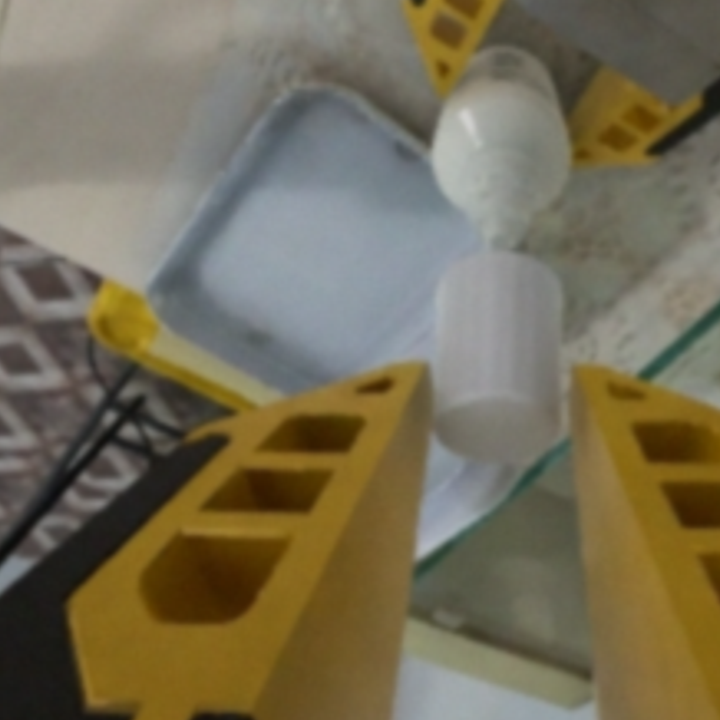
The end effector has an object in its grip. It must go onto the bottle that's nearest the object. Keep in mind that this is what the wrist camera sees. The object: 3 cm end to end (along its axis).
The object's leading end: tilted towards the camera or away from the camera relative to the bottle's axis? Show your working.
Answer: If it were straight, the object would be seen about 37° from end-on
It's seen about 45° from end-on
Its tail end leans 45 - 37 = 8° away from the camera, so its leading end points towards the camera
Answer: towards

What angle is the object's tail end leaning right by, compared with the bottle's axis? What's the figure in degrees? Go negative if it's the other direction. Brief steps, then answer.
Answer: Leading end at (499, 295)
30 mm back along its center line: (496, 434)
If it were straight, that would be at (495, 415)
The difference has a component of 1.4 px right
At about 6.53 px/mm, that's 1.4 / 6.53 = 0.2 mm
Its tail end leans asin(0.2 / 30) = 0° that way
Answer: 0

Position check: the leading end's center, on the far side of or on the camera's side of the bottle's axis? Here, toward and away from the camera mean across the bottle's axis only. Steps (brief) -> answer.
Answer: Leading end at (499, 295), bottle at (500, 242)
Gap along the axis ≈ 23.3 mm
Pushed straight on, it lands at (501, 236)
Its miss has a component of 6.0 px towards the camera
Scale that way ≈ 3.62 px/mm
Offset = 6.0 / 3.62 = 1.7 mm
Answer: camera's side
